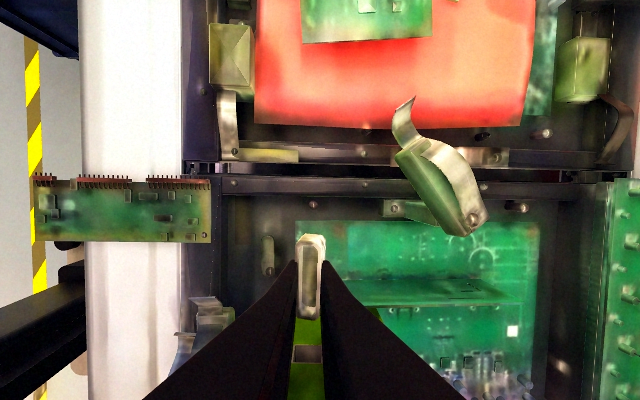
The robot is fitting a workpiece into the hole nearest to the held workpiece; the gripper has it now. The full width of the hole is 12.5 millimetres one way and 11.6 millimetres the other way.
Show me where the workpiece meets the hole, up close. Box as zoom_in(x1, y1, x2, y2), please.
zoom_in(210, 220, 390, 400)
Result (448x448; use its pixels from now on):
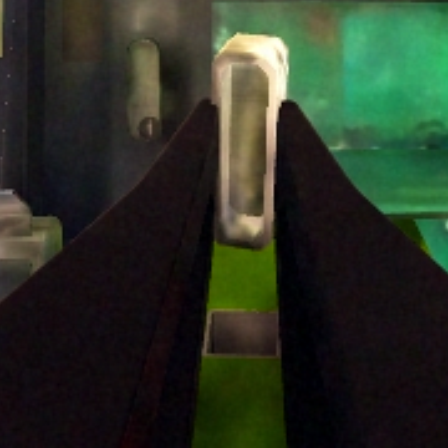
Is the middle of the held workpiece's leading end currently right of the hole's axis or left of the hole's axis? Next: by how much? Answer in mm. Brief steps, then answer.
Leading end at (246,230), hole at (244,332)
Gap along the axis ≈ 16.3 mm
Pushed straight in, it lands at (244,317)
Its miss has a component of 0.4 px left
Scale that way ≈ 5.58 px/mm
Offset = 0.4 / 5.58 = 0.1 mm
Final answer: Left, 0.1 mm
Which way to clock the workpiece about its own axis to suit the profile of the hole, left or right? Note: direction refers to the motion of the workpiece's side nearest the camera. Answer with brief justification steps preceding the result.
Across its leading end, its midline runs from (218,225) to (274,234)
Matched to the hole, that would run from (217,229) to (275,231)
So it's rolled about 11° left
Final answer: Right
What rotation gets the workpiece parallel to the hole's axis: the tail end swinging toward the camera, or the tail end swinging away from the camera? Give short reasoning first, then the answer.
Leading end at (246,230)
30 mm back along its center line: (251,74)
If it were straight, that would be at (249,66)
The difference has a component of 6.1 px toward the camera
At about 1.38 px/mm, that's 6.1 / 1.38 = 4.4 mm
Its tail end leans asin(4.4 / 30) = 8° that way, so its leading end points away from the camera
Final answer: Away
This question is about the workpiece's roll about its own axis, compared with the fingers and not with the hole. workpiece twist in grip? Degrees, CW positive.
+13°
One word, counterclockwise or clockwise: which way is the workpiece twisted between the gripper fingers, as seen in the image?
clockwise
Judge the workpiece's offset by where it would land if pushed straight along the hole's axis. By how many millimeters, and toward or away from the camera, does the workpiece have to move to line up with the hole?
4.2 mm toward the camera.
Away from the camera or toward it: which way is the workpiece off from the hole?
away
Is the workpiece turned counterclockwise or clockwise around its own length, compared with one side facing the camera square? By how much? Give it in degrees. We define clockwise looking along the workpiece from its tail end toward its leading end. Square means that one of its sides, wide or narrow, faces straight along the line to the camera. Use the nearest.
Clockwise, 12 degrees
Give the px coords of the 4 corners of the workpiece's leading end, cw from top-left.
(225,209), (279,217), (269,253), (210,243)
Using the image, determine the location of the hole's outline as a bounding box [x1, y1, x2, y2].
[206, 311, 280, 355]
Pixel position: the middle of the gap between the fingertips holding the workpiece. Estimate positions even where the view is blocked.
(247,126)
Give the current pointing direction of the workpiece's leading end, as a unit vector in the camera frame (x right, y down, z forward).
[-0.04, 0.98, 0.20]
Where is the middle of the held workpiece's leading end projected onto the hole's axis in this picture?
(246,242)
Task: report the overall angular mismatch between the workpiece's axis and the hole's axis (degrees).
9 degrees
